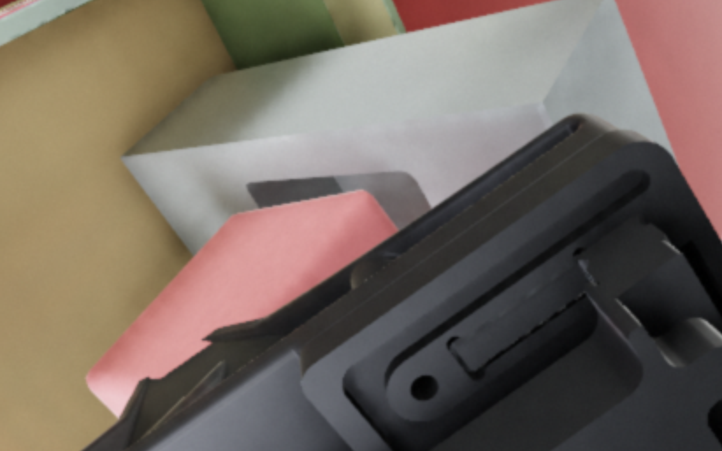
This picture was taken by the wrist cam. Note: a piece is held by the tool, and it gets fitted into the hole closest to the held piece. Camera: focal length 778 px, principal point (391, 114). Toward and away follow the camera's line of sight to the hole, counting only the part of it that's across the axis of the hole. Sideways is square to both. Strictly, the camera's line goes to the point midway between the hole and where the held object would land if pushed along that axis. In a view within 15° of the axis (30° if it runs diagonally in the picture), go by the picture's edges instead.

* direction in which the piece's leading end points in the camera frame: [0.50, -0.60, 0.62]

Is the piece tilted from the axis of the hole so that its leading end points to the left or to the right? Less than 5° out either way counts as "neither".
neither

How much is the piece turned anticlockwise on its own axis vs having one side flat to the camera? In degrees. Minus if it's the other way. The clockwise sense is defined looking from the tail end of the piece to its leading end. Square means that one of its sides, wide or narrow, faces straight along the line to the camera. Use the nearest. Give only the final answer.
-30
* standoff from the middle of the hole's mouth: 7 mm

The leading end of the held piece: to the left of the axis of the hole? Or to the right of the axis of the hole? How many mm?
0 mm

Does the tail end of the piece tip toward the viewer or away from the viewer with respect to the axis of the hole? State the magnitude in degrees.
away, 2°

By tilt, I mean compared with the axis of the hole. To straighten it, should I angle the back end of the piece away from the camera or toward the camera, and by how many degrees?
Toward the camera, 2 degrees
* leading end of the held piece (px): (361, 282)
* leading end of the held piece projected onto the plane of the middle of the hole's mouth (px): (374, 262)

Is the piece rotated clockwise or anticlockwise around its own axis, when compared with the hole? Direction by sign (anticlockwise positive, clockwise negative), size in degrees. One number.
8

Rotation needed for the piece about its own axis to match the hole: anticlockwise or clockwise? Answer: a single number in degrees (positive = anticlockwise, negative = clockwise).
-8
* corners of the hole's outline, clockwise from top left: (242, 182), (410, 170), (512, 351), (345, 334)
